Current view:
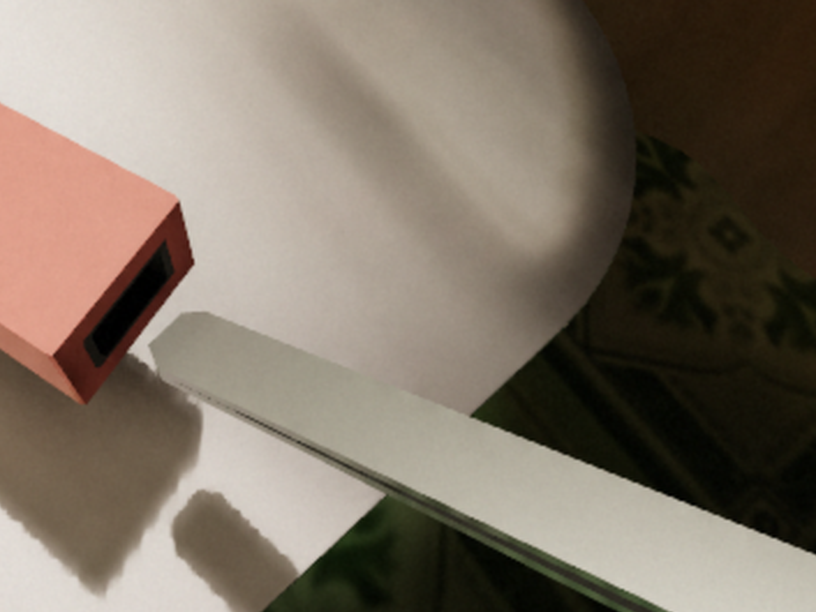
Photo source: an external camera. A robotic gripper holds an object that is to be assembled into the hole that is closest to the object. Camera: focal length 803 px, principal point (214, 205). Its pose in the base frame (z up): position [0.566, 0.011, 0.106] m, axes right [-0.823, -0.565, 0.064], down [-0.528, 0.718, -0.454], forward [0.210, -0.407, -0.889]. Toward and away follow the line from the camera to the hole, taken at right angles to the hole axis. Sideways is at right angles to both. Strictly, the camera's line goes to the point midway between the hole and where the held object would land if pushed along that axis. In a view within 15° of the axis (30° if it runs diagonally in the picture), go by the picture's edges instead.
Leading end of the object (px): (165, 336)
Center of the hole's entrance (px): (131, 305)
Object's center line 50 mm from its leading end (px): (714, 590)
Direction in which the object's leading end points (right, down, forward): [-0.77, -0.24, 0.59]
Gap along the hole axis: 3.3 mm
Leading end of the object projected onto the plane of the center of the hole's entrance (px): (140, 320)
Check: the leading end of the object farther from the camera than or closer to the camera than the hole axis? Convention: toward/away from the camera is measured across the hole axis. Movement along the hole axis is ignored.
Farther
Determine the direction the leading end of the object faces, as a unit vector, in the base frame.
[0.88, 0.02, -0.47]
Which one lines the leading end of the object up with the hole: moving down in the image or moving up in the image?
Up
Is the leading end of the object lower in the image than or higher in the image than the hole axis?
Lower
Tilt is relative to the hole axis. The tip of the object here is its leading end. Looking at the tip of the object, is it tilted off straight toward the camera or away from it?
Away
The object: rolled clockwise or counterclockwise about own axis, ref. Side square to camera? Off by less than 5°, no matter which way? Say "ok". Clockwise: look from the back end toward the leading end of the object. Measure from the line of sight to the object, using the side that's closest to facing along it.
Clockwise
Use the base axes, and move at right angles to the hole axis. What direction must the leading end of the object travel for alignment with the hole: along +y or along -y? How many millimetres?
+y, 0.2 mm
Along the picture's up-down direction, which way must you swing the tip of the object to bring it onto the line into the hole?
Upward
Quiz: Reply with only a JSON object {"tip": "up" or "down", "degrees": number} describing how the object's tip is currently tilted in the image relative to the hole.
{"tip": "down", "degrees": 5}
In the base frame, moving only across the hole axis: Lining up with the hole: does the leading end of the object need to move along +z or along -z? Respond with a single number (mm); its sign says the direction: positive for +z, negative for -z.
4.0
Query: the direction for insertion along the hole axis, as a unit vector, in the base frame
[0.98, 0.00, -0.20]
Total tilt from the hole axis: 16°
